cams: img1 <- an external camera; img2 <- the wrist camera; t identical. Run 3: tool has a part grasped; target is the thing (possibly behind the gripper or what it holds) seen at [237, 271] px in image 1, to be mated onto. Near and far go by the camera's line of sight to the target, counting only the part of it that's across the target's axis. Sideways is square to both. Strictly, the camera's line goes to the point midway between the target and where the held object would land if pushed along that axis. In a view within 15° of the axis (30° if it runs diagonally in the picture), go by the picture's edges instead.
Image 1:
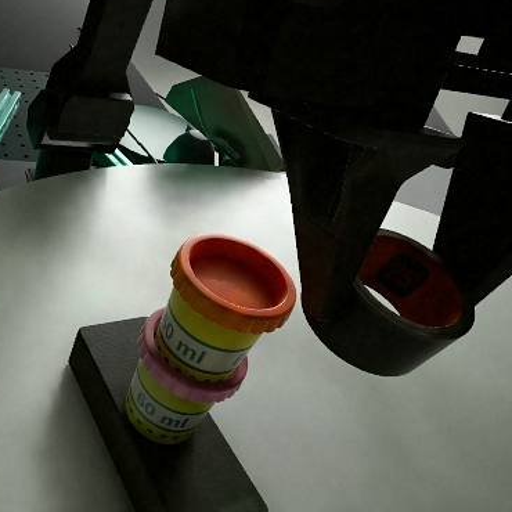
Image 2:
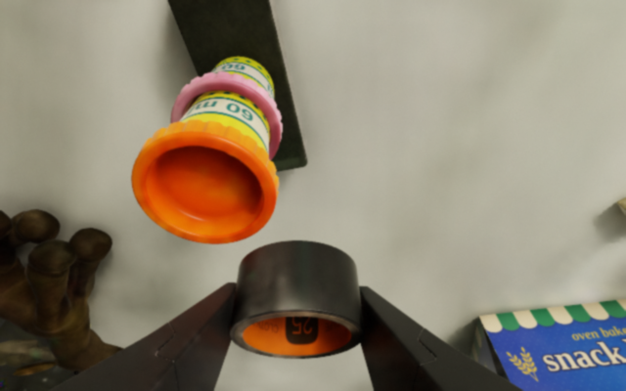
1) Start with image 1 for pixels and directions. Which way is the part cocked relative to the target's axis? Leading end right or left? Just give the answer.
Left
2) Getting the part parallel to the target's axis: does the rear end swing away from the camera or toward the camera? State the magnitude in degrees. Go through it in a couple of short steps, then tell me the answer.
Leading end at (359, 319)
20 mm back along its center line: (395, 287)
If it were straight, that would be at (391, 280)
The difference has a component of 3.6 px toward the camera
At about 1.45 px/mm, that's 3.6 / 1.45 = 2.5 mm
Its rear end leans asin(2.5 / 20) = 7° that way, so its leading end points away from the camera
Answer: Away, 7 degrees
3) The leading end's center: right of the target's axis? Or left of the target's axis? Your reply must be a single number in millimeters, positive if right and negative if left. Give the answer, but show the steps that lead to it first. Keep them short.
Leading end at (359, 319), target at (237, 271)
Gap along the axis ≈ 8.2 mm
Pushed straight on, it lands at (348, 333)
Its miss has a component of 126.6 px right
Scale that way ≈ 2.78 px/mm
Offset = 126.6 / 2.78 = 45.5 mm
Answer: 45.5
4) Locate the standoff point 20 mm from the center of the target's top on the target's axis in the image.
(258, 233)
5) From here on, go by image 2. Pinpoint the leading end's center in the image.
(297, 272)
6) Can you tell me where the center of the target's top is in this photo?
(205, 197)
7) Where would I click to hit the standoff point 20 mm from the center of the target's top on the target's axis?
(190, 237)
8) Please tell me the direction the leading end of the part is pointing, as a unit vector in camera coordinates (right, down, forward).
[0.00, -0.74, 0.68]
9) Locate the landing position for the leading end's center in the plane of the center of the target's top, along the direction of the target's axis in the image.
(297, 257)
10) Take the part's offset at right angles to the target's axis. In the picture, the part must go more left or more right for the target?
More left
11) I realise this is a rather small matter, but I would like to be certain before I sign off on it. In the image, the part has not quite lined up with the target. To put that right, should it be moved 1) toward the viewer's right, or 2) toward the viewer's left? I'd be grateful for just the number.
2
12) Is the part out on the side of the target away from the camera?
Yes
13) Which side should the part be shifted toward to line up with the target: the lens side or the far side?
the lens side
